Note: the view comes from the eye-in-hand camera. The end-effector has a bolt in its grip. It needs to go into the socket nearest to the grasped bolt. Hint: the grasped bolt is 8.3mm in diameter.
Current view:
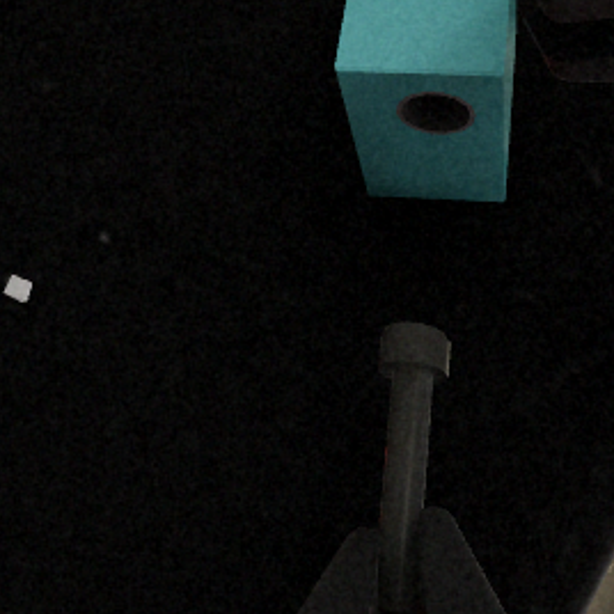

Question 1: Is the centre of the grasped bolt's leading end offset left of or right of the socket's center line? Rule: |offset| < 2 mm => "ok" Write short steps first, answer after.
Leading end at [416, 333], socket at [435, 113]
Gap along the axis ≈ 30.4 mm
Pushed straight in, it lands at [438, 114]
Its miss has a component of 3.1 px right
Scale that way ≈ 7.66 px/mm
Offset = 3.1 / 7.66 = 0.4 mm
=> ok

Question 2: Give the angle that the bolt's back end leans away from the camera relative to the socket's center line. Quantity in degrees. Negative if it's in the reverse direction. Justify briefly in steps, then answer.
If it were straight, the bolt would be seen about 70° from end-on
It's seen about 68° from end-on
Its back end leans 70 - 68 = 2° closer to the camera, so its leading end points farther from the camera
=> -2

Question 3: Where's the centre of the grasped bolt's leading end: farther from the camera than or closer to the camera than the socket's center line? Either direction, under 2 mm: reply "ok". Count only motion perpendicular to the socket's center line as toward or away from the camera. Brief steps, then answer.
Leading end at [416, 333], socket at [435, 113]
Gap along the axis ≈ 30.4 mm
Pushed straight in, it lands at [438, 114]
Its miss has a component of 0.6 px farther from the camera
Scale that way ≈ 4.07 px/mm
Offset = 0.6 / 4.07 = 0.1 mm
=> ok
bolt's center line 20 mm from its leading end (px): [400, 498]
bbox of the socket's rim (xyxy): [401, 94, 470, 131]
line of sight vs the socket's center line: 58 degrees
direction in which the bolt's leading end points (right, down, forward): [0.07, -0.91, 0.41]
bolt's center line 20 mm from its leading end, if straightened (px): [400, 499]
